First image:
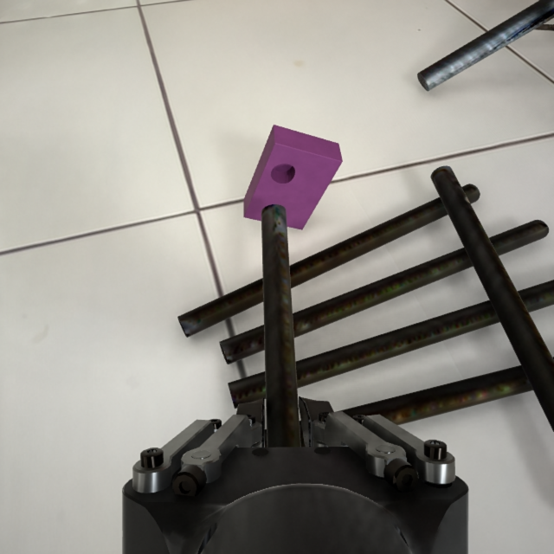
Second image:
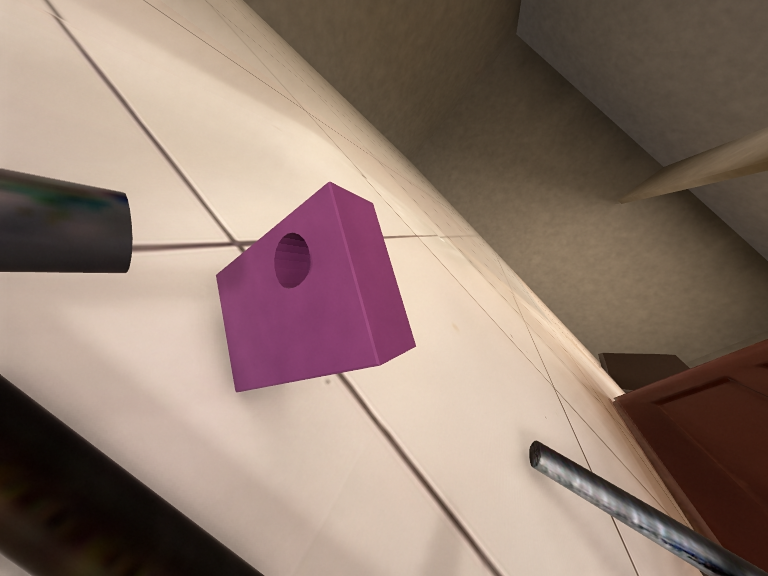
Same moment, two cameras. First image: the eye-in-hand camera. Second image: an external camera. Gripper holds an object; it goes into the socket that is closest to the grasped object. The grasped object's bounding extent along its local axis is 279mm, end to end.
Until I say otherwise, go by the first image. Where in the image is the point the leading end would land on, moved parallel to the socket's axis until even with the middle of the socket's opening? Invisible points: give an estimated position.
[272, 179]

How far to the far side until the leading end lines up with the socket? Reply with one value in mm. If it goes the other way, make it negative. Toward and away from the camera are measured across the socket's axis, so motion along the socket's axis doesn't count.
-4.5

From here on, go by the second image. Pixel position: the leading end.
[125, 234]

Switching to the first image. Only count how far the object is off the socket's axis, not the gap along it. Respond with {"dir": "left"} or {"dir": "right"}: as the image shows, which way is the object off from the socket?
{"dir": "left"}

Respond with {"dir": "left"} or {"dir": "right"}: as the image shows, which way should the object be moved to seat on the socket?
{"dir": "right"}

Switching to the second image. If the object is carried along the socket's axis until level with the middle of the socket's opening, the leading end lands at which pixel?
[274, 252]

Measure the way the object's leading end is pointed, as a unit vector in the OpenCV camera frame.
[0.58, -0.04, 0.81]

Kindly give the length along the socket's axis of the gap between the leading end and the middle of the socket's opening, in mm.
35.4 mm

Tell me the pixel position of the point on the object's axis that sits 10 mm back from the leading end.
[45, 226]

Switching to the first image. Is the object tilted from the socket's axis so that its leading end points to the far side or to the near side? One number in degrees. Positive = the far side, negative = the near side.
-3

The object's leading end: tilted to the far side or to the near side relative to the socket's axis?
Near side

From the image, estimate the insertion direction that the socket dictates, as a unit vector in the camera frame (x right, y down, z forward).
[-0.05, -0.81, 0.59]

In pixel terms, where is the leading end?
[274, 212]

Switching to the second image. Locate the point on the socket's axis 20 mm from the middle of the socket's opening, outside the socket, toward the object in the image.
[222, 255]

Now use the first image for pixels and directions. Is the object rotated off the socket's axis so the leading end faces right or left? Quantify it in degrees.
Right, 1 deg

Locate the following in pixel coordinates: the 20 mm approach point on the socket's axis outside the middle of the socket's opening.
[285, 192]

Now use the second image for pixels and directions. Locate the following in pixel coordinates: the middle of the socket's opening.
[291, 261]

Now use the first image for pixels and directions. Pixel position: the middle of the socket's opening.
[283, 173]

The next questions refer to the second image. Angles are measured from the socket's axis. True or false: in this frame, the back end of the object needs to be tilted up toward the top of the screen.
True

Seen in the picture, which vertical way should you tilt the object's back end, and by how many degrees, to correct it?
Up, 2°
